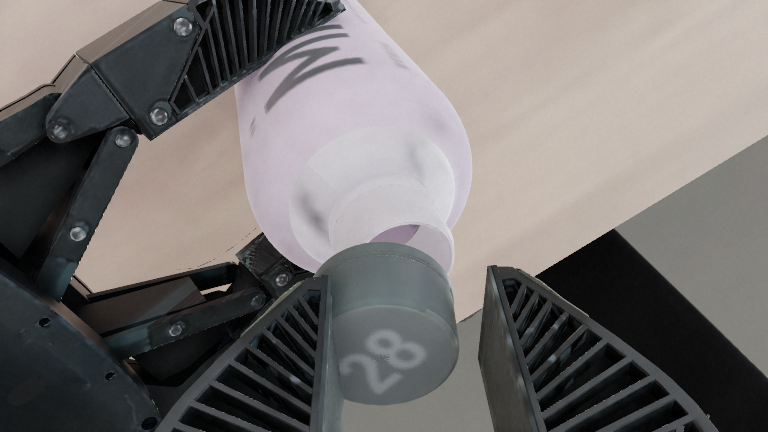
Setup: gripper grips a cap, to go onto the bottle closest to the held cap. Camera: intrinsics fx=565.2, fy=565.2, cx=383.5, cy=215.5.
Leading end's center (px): (380, 297)
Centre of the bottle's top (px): (402, 266)
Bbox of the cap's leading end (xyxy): [308, 240, 452, 347]
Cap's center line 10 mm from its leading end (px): (381, 331)
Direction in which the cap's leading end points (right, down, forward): [-0.03, -0.57, 0.82]
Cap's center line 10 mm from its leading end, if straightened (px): (392, 330)
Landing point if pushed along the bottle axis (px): (375, 285)
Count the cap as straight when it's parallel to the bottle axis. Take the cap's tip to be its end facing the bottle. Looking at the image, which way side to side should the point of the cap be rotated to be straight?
Left
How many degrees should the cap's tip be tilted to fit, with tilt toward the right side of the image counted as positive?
-12°
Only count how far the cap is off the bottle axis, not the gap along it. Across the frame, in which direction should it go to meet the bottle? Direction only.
right
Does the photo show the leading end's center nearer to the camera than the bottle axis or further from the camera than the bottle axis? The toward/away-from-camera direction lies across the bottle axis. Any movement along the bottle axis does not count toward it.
Further
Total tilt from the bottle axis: 13 degrees
